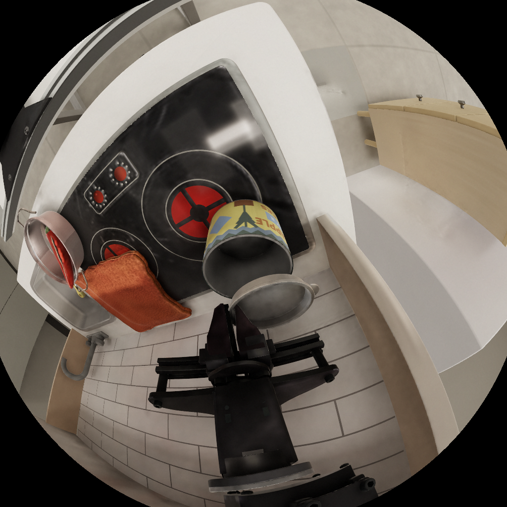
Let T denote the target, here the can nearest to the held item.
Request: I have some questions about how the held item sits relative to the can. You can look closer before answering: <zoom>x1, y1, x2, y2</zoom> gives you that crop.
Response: <zoom>190, 170, 380, 360</zoom>
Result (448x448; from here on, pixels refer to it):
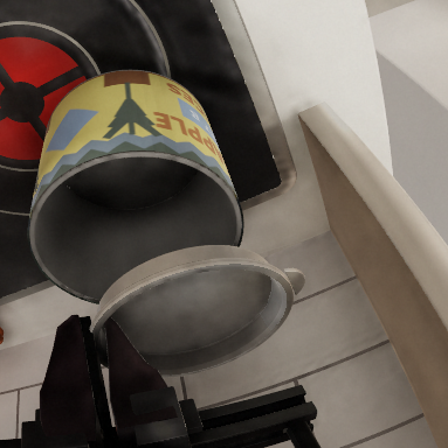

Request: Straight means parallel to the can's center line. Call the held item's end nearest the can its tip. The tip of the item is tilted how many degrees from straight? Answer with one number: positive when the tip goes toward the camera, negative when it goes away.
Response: +4°

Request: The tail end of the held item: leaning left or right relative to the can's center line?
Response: Right

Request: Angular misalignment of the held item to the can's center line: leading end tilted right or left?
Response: Left

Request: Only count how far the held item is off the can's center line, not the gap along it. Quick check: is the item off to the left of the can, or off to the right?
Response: It's off to the right.

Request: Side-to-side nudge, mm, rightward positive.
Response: -12.4 mm

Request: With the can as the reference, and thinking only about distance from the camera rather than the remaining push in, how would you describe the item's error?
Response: Further from the camera than the target

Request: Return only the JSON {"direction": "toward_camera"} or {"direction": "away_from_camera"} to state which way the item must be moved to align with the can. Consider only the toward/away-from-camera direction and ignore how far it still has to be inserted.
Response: {"direction": "toward_camera"}
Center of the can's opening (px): (137, 242)
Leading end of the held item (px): (187, 305)
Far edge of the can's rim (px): (148, 303)
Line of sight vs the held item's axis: 58°
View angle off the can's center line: 45°
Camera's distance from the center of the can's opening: 12.9 cm
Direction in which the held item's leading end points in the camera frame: [-0.19, -0.66, 0.73]
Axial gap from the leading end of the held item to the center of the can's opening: 0.0070 m
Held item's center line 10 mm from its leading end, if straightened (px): (192, 331)
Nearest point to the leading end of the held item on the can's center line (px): (138, 259)
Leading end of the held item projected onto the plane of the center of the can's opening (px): (184, 289)
